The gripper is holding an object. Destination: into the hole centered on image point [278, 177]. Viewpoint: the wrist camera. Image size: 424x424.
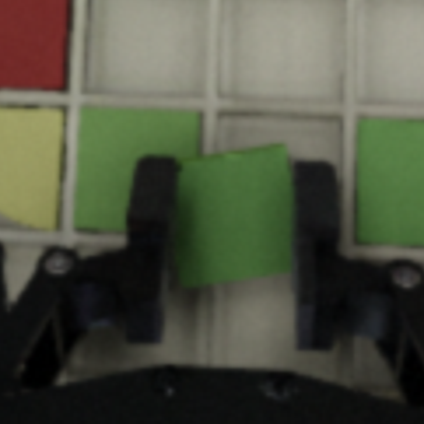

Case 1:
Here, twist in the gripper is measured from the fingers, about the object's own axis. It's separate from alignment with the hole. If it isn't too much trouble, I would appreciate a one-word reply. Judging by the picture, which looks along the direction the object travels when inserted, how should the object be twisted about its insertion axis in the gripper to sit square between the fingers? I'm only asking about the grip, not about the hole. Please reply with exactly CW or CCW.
CW
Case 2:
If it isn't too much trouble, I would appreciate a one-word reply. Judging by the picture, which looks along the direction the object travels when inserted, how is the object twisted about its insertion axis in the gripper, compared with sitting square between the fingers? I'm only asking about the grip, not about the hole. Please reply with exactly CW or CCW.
CCW
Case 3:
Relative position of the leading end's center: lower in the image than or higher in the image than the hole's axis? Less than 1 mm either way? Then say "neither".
Lower
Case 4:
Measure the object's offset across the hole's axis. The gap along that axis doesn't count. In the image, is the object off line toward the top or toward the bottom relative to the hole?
Toward the bottom
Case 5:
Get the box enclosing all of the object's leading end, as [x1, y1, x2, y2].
[160, 142, 306, 281]
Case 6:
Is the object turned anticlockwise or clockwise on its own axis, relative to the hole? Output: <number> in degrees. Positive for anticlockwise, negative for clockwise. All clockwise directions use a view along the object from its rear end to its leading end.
11.6
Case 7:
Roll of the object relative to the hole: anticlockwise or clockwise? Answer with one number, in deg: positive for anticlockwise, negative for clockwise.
11.6
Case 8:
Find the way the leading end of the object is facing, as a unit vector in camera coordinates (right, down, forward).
[0.07, -0.17, 0.98]
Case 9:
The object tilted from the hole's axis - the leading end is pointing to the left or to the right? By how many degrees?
Can't tell exactly from this view: probably between 30.0 degrees left and 16.0 degrees right. A closer look or another angle would help.
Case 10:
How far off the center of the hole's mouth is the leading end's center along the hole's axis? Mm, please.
Unclear when looking along the axis: roughly 0 to 17 mm. A look from the side would settle it.
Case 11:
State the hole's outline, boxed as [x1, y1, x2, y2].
[212, 111, 343, 245]
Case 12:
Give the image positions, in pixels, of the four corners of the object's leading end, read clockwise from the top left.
(160, 162), (286, 142), (306, 263), (183, 281)
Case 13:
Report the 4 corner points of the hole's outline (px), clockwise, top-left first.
(217, 111), (343, 116), (341, 245), (212, 239)
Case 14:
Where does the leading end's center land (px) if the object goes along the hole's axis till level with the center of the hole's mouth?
(233, 212)
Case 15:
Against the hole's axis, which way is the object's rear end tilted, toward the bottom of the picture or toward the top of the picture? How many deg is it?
Can't tell exactly from this view: probably between 1.0 degrees down and 46.0 degrees down. A closer look or another angle would help.
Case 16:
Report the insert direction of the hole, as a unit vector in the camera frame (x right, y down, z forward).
[0.05, 0.14, 0.99]
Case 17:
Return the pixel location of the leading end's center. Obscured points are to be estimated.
(233, 213)
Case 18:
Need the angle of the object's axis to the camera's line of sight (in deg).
18.7 degrees
